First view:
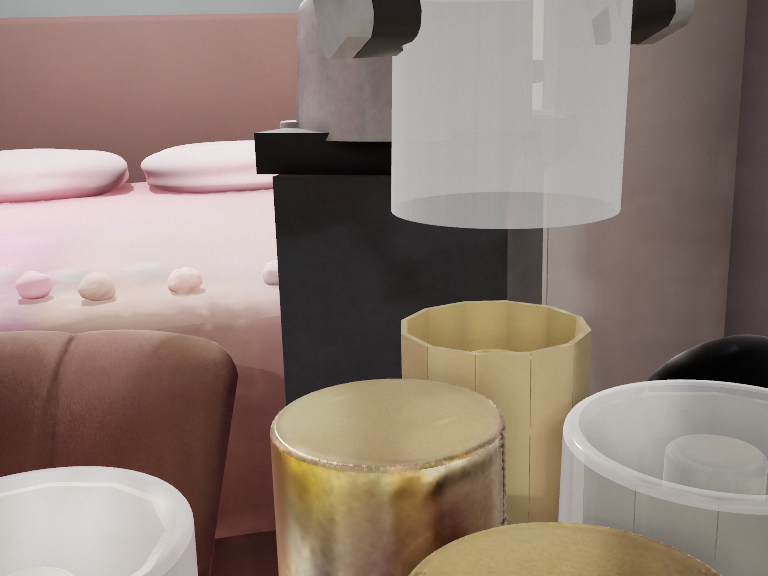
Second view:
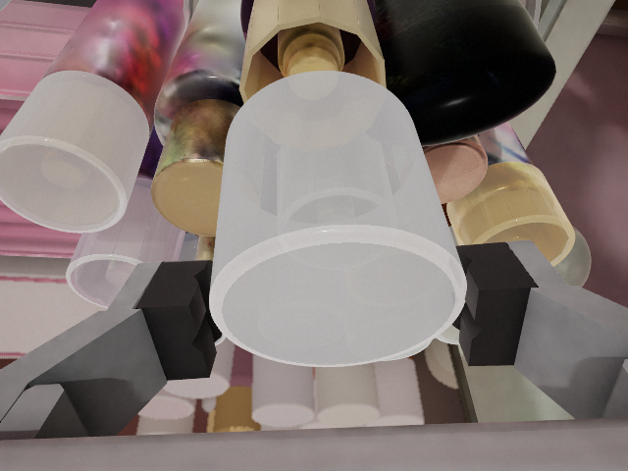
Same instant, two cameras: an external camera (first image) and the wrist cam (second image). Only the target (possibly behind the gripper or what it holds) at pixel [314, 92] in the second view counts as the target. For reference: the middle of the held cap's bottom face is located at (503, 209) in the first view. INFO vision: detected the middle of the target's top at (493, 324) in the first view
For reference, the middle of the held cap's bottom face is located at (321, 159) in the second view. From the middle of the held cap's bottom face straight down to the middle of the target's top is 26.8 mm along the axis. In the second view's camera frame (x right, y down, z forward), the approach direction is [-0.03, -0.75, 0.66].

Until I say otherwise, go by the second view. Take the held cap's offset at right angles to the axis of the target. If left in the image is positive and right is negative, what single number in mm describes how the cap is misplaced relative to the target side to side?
-0.8 mm
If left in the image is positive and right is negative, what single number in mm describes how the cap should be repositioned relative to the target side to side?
+0.8 mm
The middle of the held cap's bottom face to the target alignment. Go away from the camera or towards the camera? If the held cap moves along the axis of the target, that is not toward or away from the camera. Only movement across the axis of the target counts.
Towards
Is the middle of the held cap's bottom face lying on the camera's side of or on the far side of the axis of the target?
Far side
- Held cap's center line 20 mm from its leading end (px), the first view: (505, 115)
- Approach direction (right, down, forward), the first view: [0.03, 0.97, 0.24]
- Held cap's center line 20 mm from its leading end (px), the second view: (326, 215)
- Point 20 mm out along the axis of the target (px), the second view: (316, 133)
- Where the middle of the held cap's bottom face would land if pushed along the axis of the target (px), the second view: (317, 101)
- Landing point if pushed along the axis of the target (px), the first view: (503, 327)
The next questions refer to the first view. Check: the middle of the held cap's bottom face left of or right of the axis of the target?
Right
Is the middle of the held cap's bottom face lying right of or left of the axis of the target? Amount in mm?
2.2 mm right
